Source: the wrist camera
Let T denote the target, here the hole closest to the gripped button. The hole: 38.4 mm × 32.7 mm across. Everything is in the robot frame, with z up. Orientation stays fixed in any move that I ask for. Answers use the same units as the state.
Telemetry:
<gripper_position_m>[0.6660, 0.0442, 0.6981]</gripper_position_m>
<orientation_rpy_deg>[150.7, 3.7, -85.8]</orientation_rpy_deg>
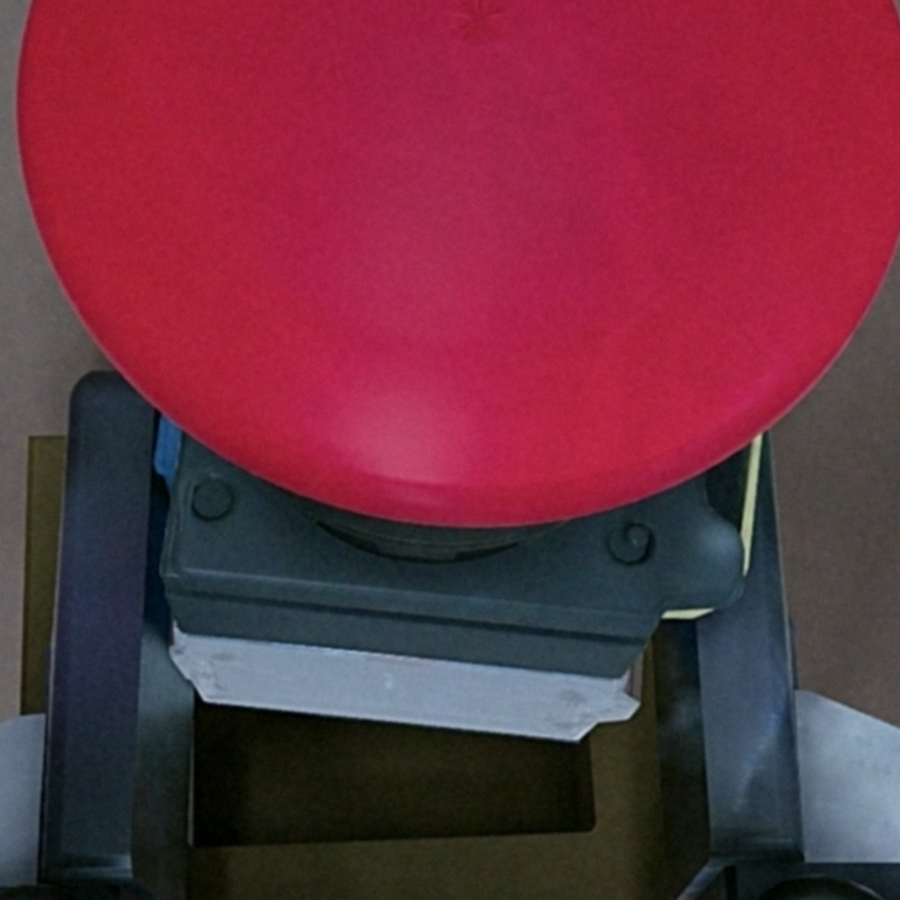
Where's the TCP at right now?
[0.6660, 0.0442, 0.6981]
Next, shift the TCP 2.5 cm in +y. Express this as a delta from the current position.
[0.0000, 0.0250, 0.0000]
